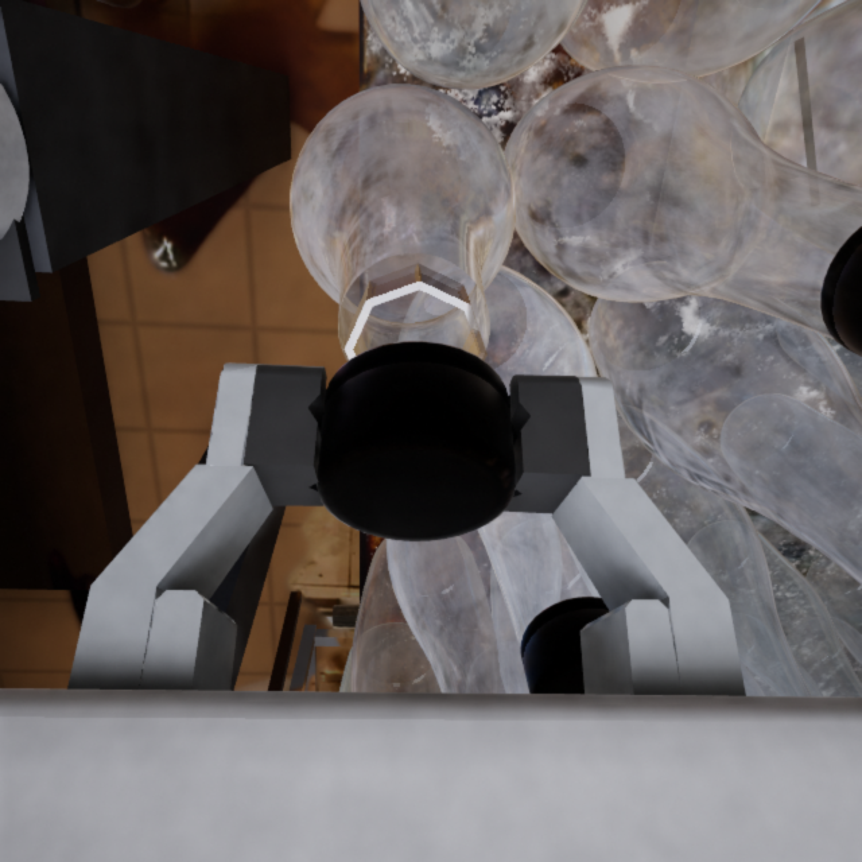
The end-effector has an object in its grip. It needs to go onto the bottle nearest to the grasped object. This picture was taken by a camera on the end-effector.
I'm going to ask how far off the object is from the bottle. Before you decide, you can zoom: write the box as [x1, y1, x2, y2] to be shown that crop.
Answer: [250, 190, 630, 570]
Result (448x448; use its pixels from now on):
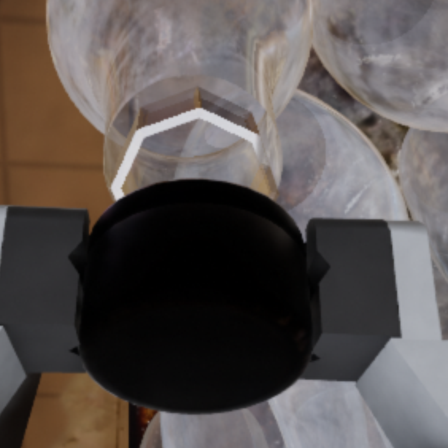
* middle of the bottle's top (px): (195, 191)
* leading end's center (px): (196, 255)
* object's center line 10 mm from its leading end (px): (196, 313)
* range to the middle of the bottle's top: 11.5 cm
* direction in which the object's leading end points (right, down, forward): [-0.01, -0.79, 0.62]
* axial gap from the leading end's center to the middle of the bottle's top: 9.5 mm
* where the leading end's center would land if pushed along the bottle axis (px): (194, 229)
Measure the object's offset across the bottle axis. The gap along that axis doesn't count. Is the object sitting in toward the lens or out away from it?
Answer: out
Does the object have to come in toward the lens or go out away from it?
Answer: in
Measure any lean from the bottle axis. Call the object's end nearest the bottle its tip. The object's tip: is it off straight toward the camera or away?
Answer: Toward, by 26°.
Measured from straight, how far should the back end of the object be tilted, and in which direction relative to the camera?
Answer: 26°, toward the camera
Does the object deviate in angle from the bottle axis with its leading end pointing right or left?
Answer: right
